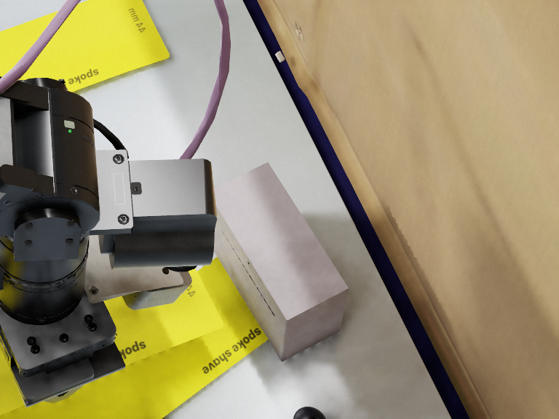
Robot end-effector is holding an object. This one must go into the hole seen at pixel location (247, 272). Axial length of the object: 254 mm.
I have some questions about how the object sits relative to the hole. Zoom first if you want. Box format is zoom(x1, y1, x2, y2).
zoom(100, 110, 330, 340)
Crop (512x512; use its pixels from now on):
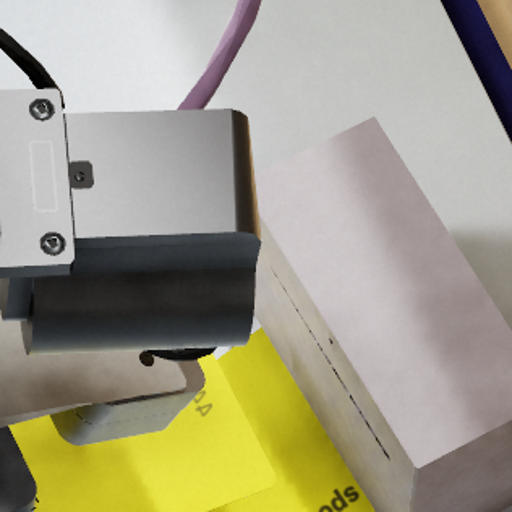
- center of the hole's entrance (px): (329, 363)
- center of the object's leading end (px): (228, 384)
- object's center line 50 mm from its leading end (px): (85, 439)
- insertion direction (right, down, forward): [0.86, -0.43, 0.25]
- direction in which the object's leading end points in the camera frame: [0.88, -0.33, 0.34]
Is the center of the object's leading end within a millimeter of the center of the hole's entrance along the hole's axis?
no
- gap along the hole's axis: 29.0 mm
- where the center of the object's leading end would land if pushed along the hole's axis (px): (308, 343)
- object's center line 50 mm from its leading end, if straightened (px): (89, 455)
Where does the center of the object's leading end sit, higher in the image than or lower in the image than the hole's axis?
higher
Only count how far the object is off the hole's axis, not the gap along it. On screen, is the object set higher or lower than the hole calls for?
higher
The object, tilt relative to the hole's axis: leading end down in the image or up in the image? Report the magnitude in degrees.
down, 6°
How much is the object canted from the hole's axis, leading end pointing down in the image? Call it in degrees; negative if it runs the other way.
6
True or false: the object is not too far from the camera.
False
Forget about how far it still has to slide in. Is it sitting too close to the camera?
No
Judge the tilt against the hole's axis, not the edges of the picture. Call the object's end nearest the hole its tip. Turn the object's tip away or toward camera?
toward
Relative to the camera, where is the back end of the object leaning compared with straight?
Toward the camera
